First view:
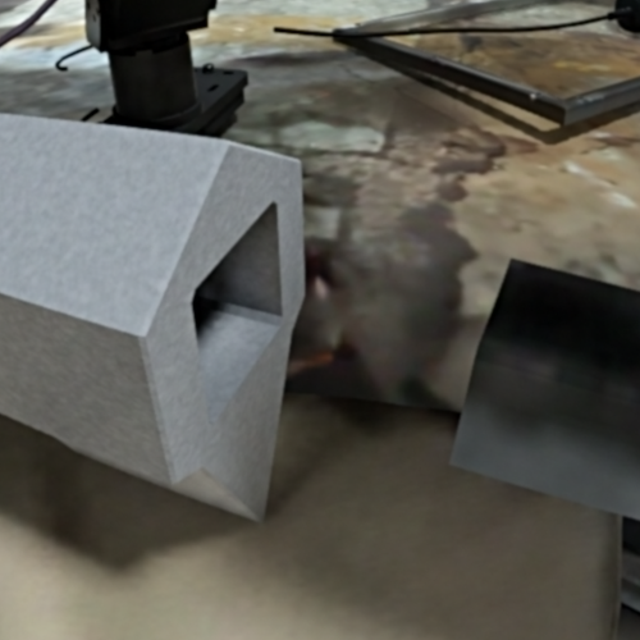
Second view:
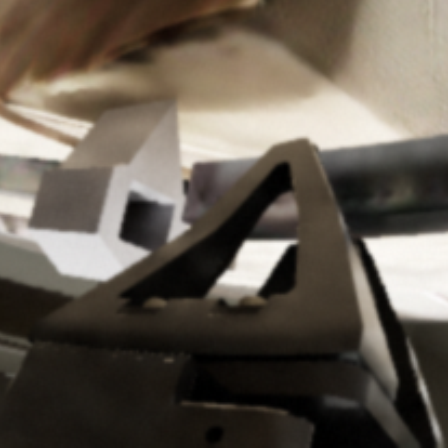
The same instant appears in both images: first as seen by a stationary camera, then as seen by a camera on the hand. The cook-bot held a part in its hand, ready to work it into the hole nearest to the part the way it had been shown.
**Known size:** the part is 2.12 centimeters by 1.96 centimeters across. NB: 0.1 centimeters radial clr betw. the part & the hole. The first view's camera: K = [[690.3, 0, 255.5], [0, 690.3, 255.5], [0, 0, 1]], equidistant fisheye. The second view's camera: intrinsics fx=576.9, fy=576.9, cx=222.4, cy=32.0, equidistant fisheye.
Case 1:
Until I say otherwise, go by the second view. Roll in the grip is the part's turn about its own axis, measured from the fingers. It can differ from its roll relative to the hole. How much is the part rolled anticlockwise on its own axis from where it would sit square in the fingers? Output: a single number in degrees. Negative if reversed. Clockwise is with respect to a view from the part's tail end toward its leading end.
21
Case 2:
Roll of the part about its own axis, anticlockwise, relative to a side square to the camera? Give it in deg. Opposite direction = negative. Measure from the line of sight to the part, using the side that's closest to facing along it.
-21
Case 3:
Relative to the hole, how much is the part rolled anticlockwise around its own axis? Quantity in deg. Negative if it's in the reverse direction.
-1
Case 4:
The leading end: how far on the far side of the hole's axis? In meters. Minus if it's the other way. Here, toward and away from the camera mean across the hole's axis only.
-0.0043
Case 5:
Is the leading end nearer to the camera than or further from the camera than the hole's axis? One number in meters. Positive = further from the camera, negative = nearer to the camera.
-0.0043
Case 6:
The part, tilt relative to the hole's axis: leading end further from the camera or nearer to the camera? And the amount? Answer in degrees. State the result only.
Nearer, 3 degrees
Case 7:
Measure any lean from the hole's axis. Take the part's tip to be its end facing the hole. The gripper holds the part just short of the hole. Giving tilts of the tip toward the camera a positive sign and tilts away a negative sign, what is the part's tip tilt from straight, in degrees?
+3°
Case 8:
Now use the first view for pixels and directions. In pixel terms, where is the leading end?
x=482, y=360
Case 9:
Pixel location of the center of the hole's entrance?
x=243, y=311
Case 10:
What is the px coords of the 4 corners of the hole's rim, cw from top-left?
x=276, y=196, x=282, y=322, x=210, y=429, x=189, y=294
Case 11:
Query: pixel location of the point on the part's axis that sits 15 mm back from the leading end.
x=594, y=391
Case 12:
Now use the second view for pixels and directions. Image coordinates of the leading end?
x=207, y=202
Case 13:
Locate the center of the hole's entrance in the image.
x=148, y=219
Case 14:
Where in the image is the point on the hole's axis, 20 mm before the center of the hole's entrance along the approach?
x=191, y=219
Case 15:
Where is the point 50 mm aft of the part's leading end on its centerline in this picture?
x=359, y=193
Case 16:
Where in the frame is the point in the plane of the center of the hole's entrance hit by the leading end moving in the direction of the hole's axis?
x=139, y=203
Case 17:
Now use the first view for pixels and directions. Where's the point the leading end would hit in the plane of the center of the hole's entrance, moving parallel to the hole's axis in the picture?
x=264, y=308
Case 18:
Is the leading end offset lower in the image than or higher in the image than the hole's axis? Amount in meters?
Higher, 0.0009 m
